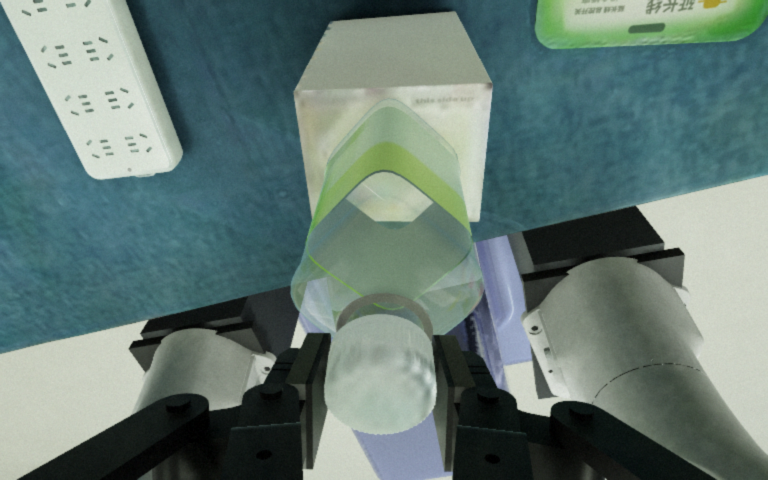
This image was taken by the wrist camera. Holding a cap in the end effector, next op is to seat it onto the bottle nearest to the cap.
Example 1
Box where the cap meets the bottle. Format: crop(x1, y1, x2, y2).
crop(300, 260, 480, 440)
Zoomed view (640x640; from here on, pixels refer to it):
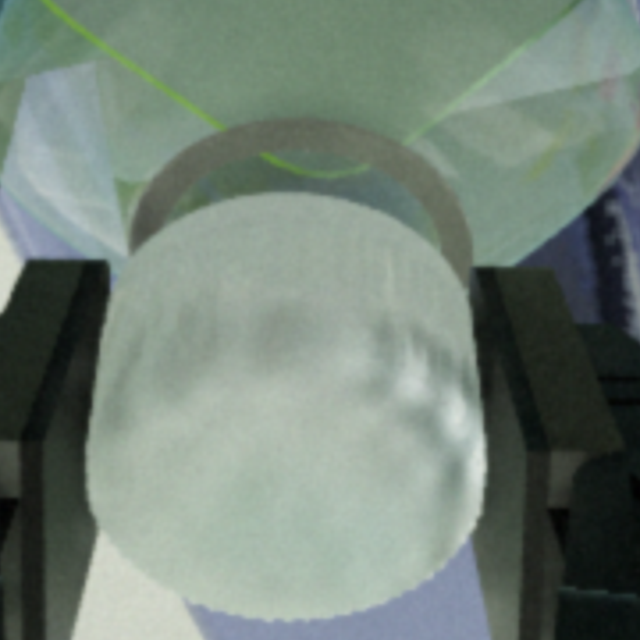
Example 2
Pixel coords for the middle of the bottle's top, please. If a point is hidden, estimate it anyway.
(300, 259)
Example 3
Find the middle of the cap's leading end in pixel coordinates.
(288, 336)
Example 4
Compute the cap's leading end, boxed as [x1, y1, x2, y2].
[104, 190, 472, 467]
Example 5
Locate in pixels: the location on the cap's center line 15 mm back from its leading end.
(285, 468)
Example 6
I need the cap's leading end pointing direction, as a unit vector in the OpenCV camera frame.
[0.01, -0.50, 0.86]
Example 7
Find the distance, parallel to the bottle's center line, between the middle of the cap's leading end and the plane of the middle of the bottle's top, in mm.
11 mm
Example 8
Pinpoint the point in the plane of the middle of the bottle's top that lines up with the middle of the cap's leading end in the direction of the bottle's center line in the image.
(293, 245)
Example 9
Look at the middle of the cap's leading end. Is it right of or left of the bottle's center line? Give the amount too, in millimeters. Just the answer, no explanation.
left, 1 mm
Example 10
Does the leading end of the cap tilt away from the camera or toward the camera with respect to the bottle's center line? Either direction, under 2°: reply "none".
away
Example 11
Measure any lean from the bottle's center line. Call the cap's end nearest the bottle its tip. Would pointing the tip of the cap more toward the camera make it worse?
No
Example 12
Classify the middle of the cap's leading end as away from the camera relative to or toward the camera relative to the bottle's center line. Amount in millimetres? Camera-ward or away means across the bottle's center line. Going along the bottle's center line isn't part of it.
toward, 2 mm
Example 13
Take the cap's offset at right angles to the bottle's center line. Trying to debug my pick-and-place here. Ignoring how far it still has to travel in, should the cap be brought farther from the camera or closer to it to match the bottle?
Farther
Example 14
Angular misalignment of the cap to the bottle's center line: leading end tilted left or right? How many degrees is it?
left, 1°
